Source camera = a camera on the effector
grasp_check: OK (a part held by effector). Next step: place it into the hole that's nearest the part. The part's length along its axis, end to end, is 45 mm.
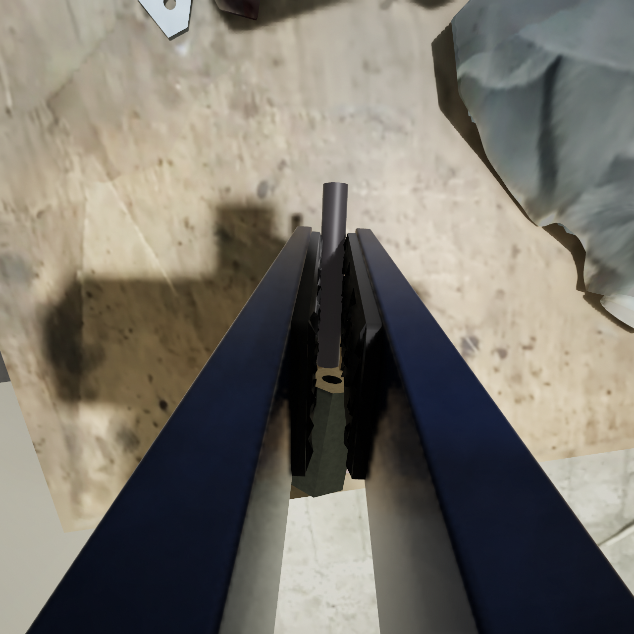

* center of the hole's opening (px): (331, 379)
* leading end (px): (327, 364)
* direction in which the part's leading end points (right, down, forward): [-0.03, 0.98, 0.21]
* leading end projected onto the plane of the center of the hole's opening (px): (321, 401)
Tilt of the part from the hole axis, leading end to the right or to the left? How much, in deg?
right, 7°
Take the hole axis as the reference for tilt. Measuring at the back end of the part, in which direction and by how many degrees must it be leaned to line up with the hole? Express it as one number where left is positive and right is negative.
-7°
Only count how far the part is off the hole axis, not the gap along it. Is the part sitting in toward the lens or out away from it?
in
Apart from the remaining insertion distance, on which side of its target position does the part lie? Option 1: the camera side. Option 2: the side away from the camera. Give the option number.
1
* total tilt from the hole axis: 7°
